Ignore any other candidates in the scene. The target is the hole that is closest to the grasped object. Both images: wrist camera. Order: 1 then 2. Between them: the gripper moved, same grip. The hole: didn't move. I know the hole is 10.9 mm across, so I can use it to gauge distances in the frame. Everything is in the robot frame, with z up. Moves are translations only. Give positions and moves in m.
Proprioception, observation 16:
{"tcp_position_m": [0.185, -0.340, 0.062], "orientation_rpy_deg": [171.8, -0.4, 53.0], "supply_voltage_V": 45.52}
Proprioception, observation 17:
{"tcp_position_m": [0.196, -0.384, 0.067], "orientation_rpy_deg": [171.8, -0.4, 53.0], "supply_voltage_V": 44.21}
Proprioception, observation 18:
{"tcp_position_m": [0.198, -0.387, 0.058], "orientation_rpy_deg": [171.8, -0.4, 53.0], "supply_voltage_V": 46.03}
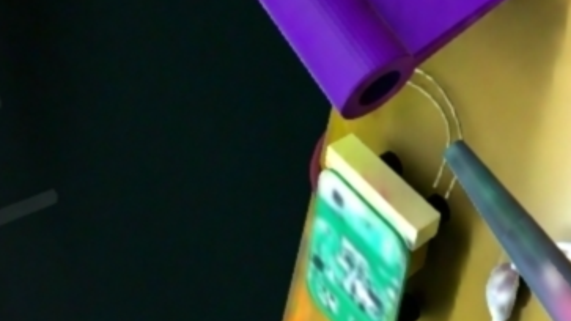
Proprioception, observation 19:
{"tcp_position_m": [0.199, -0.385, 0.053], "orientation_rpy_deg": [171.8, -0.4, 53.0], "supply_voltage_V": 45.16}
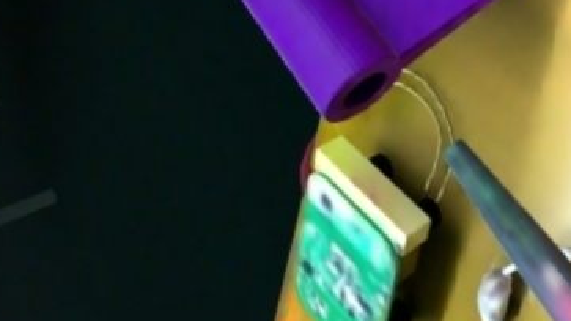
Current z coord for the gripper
0.053
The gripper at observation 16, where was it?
[0.185, -0.340, 0.062]
